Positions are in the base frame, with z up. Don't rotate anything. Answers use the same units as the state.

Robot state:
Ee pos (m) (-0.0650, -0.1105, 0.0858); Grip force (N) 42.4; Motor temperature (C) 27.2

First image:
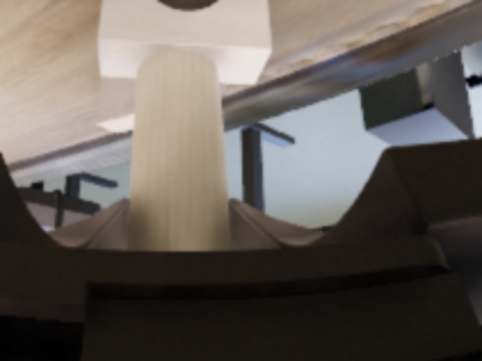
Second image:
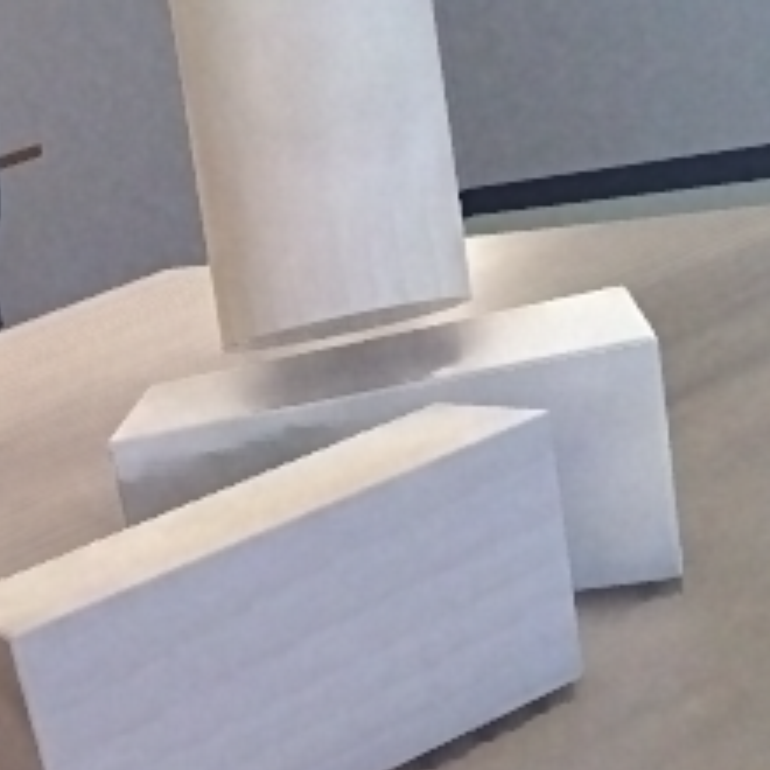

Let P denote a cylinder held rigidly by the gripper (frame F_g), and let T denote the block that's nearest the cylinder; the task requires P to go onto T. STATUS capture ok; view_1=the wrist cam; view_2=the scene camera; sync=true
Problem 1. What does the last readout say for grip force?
42.4 N
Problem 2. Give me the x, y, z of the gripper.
(-0.0650, -0.1105, 0.0858)
